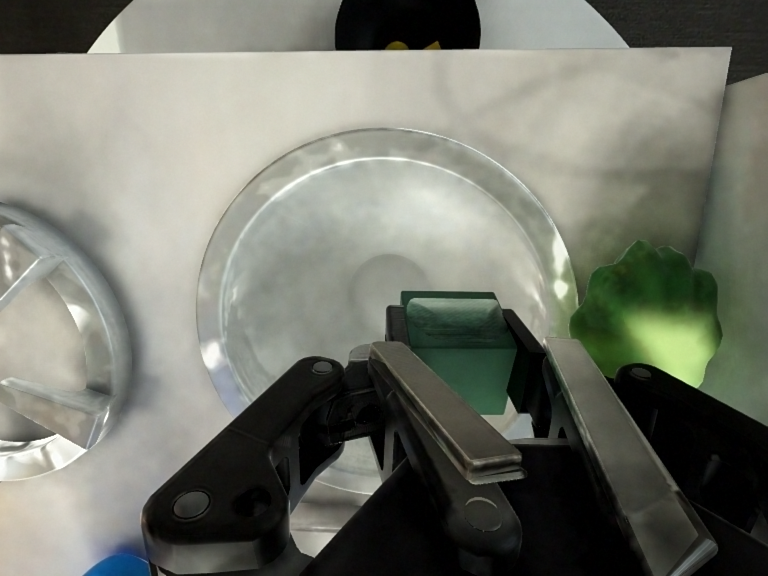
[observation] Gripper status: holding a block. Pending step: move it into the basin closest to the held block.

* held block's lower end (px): (443, 322)
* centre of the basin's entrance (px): (381, 330)
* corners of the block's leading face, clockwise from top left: (400, 289), (494, 290), (483, 353), (396, 352)
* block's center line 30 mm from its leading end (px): (455, 371)
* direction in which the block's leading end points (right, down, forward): [-0.02, -0.50, 0.86]
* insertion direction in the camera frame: [0.07, -0.23, 0.97]
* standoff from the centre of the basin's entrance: 7.2 mm
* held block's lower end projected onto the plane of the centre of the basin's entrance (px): (442, 317)
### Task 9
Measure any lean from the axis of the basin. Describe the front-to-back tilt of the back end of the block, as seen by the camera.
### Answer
Leaning away from the camera
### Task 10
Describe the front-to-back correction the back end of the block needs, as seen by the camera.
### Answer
Leaning toward the camera
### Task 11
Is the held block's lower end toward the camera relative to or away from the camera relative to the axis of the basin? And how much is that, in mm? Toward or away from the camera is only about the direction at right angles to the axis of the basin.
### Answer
toward, 6.3 mm
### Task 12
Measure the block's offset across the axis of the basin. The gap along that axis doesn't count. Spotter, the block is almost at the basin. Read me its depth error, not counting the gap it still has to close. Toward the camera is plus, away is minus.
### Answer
+6.3 mm
